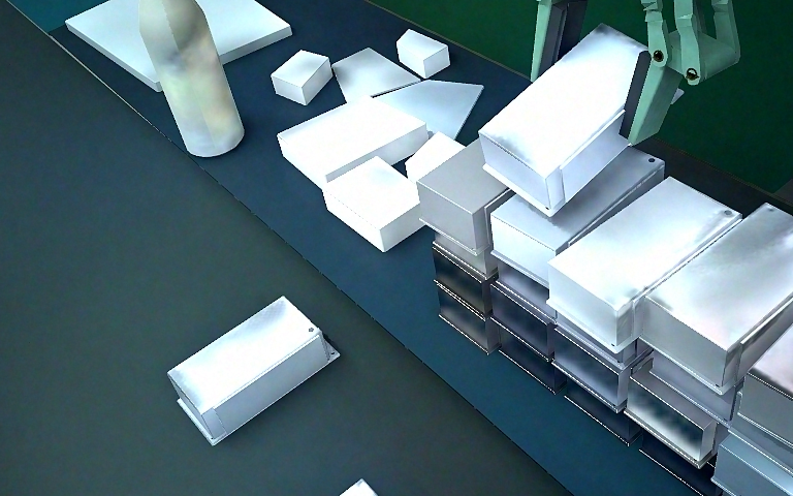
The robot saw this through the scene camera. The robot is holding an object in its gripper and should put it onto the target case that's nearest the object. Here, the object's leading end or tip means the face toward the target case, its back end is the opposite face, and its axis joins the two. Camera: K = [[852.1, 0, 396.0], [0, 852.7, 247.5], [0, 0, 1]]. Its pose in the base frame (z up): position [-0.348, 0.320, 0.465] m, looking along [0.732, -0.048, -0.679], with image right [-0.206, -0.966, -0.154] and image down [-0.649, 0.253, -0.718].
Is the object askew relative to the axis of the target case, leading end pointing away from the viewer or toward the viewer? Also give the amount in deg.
15° away
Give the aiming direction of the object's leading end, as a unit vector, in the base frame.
[0.22, -0.14, -0.97]
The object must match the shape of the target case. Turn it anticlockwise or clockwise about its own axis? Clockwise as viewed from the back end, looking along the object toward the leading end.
anticlockwise
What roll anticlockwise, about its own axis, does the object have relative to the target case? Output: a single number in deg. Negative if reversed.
-3
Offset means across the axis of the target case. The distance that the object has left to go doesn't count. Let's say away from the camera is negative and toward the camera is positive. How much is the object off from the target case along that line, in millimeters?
-7.1 mm
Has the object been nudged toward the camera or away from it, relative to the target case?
Away from it
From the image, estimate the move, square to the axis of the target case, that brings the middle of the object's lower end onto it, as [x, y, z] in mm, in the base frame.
[-6.0, 4.1, 0.0]
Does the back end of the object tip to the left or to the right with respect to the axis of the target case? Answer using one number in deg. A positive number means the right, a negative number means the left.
-3
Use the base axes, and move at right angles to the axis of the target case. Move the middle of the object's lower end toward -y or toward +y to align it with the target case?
+y
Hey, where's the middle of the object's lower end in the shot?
[582, 130]
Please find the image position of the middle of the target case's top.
[580, 187]
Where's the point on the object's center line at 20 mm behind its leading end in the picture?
[580, 107]
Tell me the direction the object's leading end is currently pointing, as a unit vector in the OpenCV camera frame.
[0.24, 0.52, 0.82]
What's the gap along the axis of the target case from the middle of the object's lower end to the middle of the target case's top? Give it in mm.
36.4 mm
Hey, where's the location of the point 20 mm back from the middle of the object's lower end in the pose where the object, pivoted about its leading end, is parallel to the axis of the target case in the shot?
[582, 101]
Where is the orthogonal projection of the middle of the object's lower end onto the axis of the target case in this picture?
[579, 138]
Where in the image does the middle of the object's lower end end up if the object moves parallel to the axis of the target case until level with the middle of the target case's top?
[583, 179]
